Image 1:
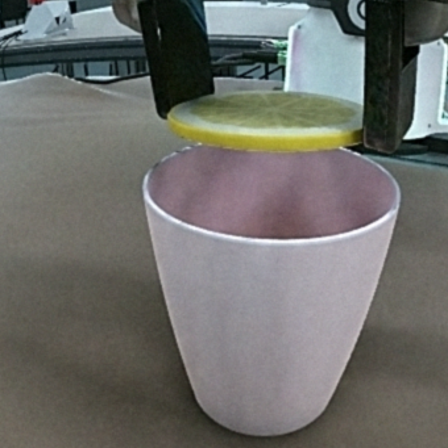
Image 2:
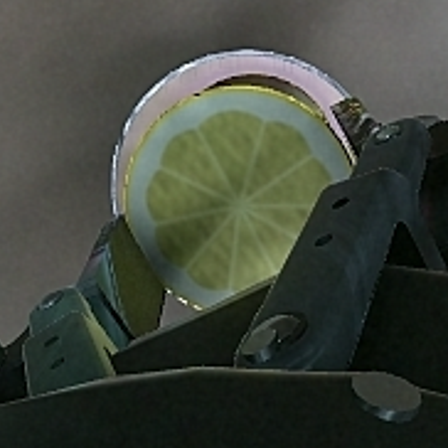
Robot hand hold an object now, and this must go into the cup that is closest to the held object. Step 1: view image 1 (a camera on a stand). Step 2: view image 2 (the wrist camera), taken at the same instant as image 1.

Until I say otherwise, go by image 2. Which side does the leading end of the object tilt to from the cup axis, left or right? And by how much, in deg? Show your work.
Leading end at (241, 202)
10 mm back along its center line: (236, 211)
If it were straight, that would be at (238, 212)
The difference has a component of 2.0 px left
At about 4.32 px/mm, that's 2.0 / 4.32 = 0.5 mm
Its tail end leans asin(0.5 / 10) = 3° that way, so its leading end points right
So: 3 deg right
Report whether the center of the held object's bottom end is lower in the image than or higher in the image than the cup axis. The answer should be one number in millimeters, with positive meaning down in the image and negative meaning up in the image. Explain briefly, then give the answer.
Leading end at (241, 202), cup at (247, 190)
Gap along the axis ≈ 16.5 mm
Pushed straight in, it lands at (244, 189)
Its miss has a component of 1.0 px up in the image
Scale that way ≈ 3.65 px/mm
Offset = 1.0 / 3.65 = 0.3 mm
So: -0.3
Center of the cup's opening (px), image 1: (272, 176)
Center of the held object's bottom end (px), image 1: (273, 121)
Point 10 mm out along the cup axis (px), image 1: (273, 144)
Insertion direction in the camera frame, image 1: [0.02, 0.81, 0.58]
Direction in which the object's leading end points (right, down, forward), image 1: [0.03, 0.84, 0.54]
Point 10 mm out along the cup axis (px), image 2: (245, 198)
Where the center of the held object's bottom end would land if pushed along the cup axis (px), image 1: (271, 175)
